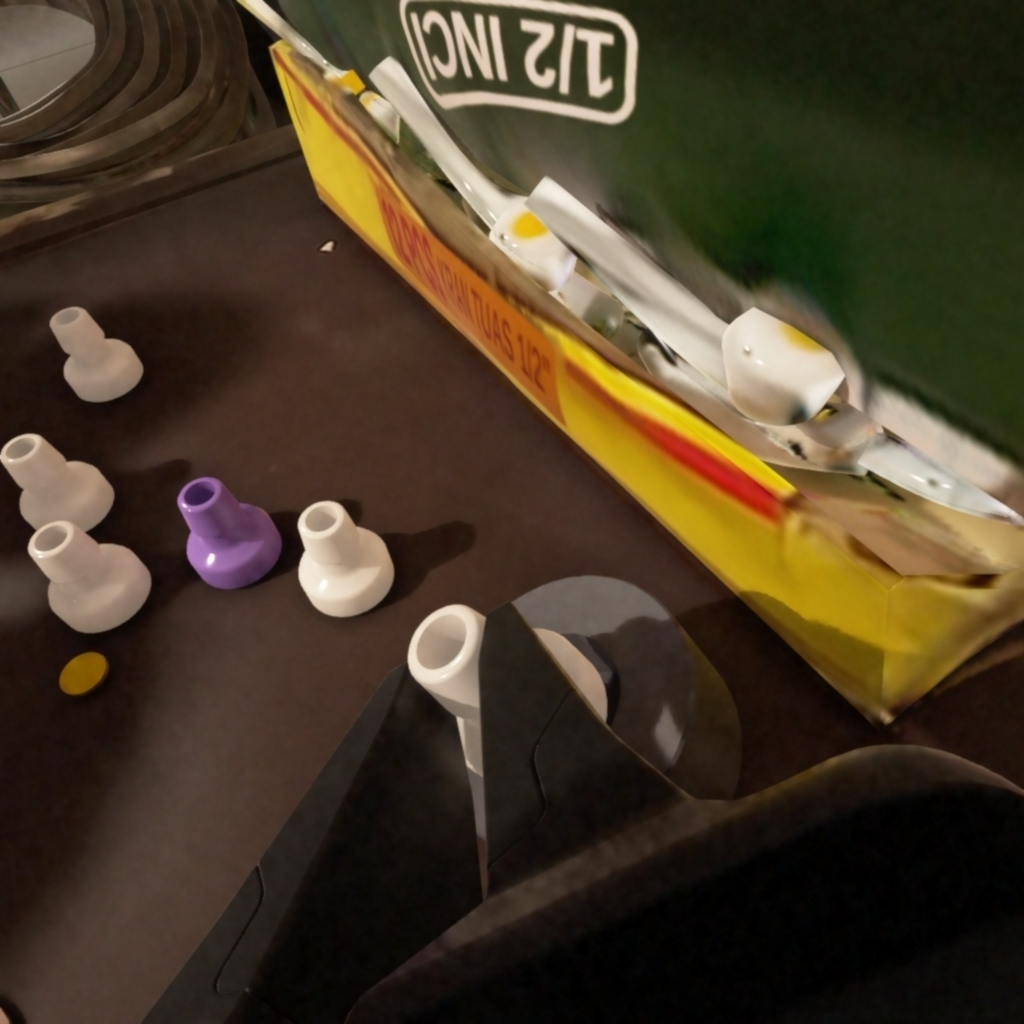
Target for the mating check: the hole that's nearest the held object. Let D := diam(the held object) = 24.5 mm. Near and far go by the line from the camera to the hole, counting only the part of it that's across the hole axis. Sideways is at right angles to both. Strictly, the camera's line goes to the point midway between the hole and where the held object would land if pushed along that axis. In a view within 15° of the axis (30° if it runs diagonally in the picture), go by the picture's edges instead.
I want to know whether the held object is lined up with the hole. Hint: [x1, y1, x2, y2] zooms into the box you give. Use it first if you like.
[360, 520, 750, 910]
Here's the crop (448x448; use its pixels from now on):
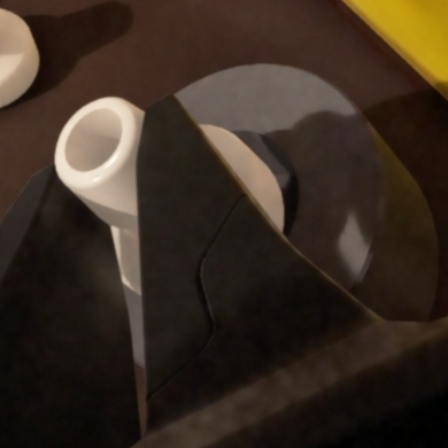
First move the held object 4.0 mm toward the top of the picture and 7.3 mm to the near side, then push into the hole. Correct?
Not yet. That move goes the wrong way. Move the held object 4.0 mm toward the top of the picture and 7.3 mm to the far side. Then slide it straight in.
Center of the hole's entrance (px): (221, 205)
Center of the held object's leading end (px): (206, 228)
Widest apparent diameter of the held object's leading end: 177 px
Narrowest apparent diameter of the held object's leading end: 141 px
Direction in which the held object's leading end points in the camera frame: [0.51, 0.56, 0.65]
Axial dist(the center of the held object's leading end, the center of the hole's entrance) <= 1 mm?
No
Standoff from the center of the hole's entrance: 9.1 mm
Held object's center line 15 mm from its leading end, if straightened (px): (149, 184)
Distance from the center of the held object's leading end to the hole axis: 8.3 mm
